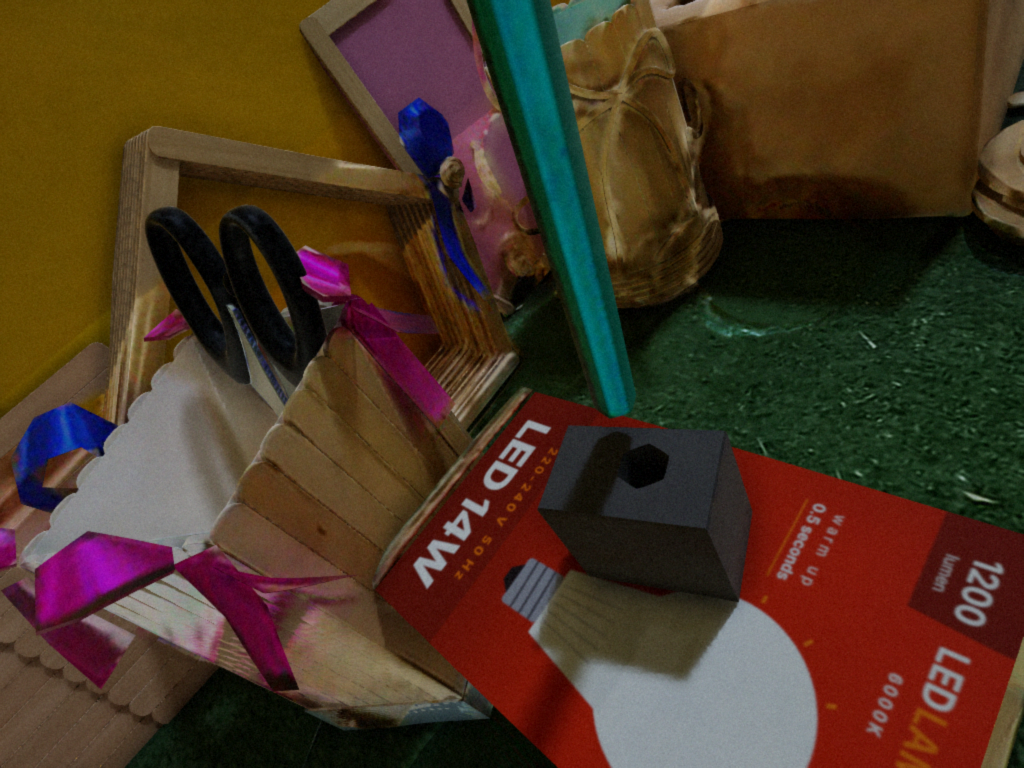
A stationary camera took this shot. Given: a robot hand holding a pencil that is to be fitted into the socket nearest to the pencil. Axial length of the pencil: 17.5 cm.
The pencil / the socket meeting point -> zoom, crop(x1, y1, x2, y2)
crop(460, 200, 770, 510)
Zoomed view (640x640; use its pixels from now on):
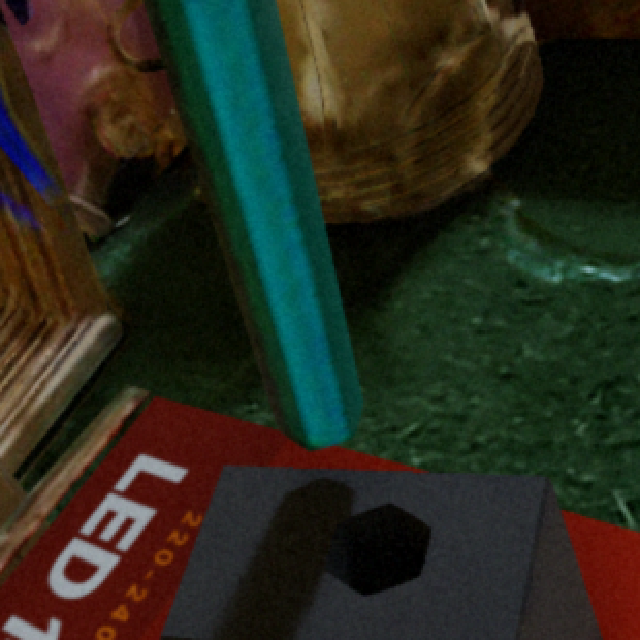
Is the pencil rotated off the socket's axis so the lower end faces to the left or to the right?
left
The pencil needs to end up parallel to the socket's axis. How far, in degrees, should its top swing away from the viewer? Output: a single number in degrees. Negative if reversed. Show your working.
If it were straight, the pencil would be seen about 44° from end-on
It's seen about 37° from end-on
Its top leans 44 - 37 = 7° toward the viewer, so its lower end points away from the viewer
Answer: 7
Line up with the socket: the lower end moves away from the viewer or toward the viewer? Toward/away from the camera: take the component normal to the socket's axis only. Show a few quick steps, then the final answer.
Lower end at (321, 419), socket at (377, 548)
Gap along the axis ≈ 7.3 mm
Pushed straight in, it lands at (346, 469)
Its miss has a component of 84.6 px away from the viewer
Scale that way ≈ 8.87 px/mm
Offset = 84.6 / 8.87 = 9.5 mm
Answer: toward
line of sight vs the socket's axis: 38°
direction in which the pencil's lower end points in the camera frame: [0.29, 0.61, 0.74]
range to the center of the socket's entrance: 10.7 cm
